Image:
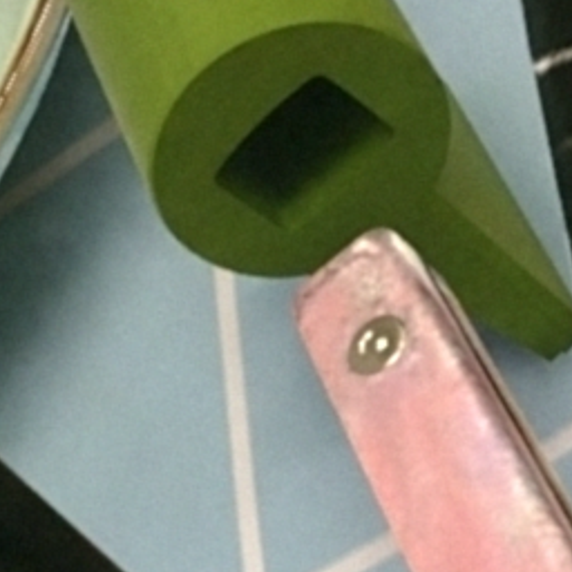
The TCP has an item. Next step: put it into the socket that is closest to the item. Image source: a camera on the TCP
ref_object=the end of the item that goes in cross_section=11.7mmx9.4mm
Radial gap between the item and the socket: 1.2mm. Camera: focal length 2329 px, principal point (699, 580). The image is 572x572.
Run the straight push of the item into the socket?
Not yet. Twist the item 6.2° counterclockwise, as seen from its rear end. Then push it straight in.
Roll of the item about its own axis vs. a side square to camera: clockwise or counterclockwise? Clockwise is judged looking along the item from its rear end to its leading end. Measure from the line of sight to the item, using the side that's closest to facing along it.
counterclockwise
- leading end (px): (360, 280)
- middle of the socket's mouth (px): (304, 155)
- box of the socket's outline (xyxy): [204, 67, 402, 238]
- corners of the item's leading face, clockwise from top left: (280, 293), (378, 213), (437, 268), (342, 345)
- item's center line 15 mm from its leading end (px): (418, 392)
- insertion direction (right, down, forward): [-0.40, -0.69, 0.61]
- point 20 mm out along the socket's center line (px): (374, 292)
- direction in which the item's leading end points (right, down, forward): [-0.40, -0.68, 0.61]
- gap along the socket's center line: 18.2 mm
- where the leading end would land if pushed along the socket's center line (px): (297, 156)
